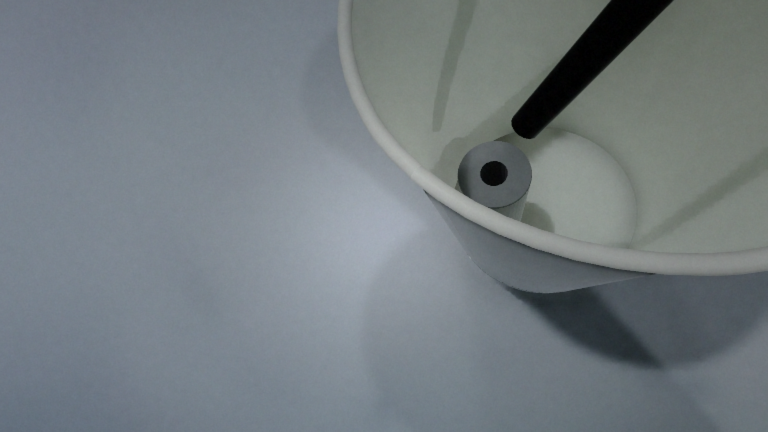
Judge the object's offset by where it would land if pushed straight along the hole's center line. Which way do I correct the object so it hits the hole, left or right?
left

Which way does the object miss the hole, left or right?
right

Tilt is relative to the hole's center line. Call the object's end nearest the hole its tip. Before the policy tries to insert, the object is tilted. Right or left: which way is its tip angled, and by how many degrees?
Left, 25 degrees

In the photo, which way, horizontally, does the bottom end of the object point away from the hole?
Left

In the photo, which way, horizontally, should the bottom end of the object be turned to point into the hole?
Right

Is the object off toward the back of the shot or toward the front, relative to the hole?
Toward the front

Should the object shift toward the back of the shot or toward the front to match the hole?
Toward the back

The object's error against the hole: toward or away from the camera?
Toward

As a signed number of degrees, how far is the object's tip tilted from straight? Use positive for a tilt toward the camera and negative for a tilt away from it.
+11°
